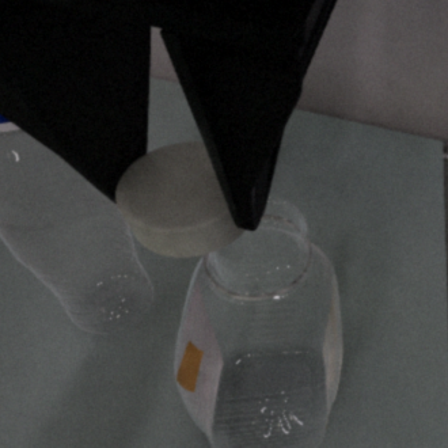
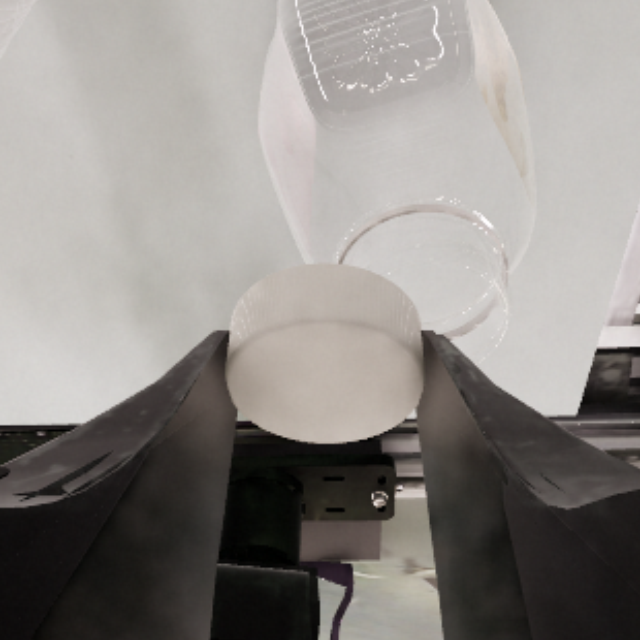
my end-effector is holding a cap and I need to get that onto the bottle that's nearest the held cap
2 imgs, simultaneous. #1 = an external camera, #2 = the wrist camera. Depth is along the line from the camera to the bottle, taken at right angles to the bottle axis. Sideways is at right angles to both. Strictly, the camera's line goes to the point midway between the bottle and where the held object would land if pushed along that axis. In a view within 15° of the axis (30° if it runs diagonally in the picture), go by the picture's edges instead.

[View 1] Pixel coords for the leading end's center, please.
x=196, y=209
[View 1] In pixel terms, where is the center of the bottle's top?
x=257, y=227
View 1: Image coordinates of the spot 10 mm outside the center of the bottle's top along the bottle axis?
x=255, y=209
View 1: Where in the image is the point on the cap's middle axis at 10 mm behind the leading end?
x=190, y=191
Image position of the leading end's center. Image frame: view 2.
x=325, y=333
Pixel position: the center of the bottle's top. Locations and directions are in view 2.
x=427, y=324
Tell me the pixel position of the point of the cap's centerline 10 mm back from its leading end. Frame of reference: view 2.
x=325, y=367
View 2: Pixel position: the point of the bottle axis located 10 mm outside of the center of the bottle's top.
x=433, y=355
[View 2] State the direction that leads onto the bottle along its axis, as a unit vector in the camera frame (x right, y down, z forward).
[0.02, -0.63, 0.78]
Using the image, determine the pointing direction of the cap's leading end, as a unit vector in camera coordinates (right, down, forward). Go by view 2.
[0.03, -0.70, 0.71]
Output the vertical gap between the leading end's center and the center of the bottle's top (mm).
2.9
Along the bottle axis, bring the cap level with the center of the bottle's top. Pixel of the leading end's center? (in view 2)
x=325, y=324
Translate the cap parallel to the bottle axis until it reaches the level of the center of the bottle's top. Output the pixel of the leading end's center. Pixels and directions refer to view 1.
x=198, y=214
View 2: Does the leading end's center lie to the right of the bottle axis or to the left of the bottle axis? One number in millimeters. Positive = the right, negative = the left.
-23.2
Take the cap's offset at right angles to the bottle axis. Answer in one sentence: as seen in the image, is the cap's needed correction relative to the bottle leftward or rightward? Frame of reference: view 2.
Its needed correction is rightward.
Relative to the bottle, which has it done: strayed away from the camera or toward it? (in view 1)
away
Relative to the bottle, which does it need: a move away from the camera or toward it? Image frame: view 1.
toward
